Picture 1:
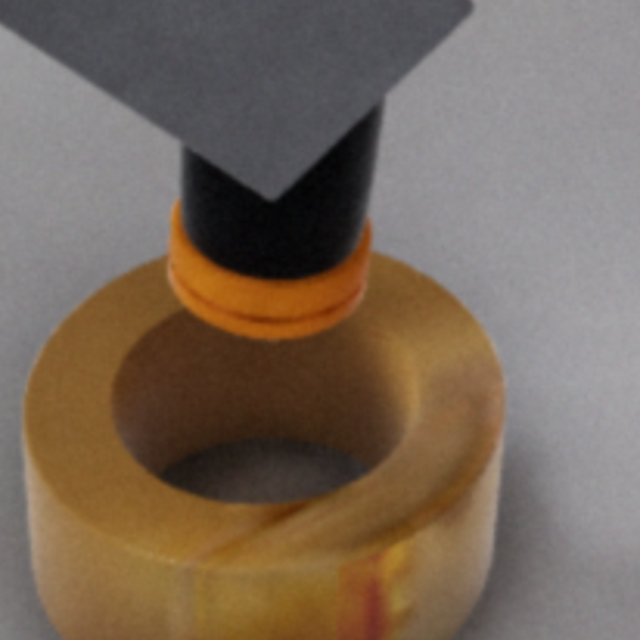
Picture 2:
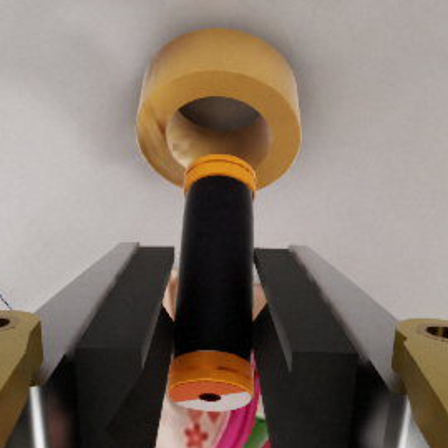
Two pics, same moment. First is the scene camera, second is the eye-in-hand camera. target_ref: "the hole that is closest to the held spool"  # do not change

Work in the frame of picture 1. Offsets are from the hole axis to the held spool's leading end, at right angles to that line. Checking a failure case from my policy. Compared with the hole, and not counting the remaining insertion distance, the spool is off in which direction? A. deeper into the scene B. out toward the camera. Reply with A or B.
A
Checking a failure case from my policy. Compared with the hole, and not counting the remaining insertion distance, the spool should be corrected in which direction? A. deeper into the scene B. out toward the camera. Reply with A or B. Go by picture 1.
B
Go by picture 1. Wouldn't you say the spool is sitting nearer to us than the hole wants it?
No
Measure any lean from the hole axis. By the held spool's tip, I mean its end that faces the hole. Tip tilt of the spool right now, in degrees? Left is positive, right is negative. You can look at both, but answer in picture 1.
+4.5°
